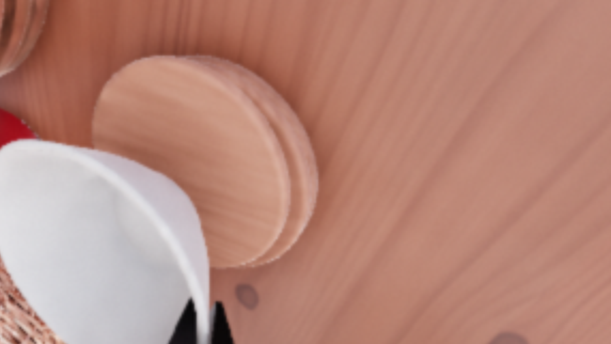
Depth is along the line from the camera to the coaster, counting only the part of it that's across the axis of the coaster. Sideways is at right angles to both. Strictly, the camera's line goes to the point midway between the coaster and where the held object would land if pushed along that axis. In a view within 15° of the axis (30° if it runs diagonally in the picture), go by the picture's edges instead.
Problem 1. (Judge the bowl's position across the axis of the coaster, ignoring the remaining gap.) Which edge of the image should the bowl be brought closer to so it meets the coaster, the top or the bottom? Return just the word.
top
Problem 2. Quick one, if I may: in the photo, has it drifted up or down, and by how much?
Down, 7 mm
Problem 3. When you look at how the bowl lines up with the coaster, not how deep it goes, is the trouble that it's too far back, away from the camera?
Yes
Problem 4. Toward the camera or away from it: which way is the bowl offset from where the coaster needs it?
Away
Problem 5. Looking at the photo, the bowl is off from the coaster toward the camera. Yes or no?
No
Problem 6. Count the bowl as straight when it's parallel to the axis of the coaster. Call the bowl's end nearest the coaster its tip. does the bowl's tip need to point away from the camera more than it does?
no
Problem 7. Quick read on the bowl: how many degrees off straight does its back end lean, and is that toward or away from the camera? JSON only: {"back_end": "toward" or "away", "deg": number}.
{"back_end": "toward", "deg": 4}
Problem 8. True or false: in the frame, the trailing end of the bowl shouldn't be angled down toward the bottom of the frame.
False
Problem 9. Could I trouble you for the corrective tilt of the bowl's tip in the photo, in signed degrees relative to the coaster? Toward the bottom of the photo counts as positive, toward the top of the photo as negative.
-2°
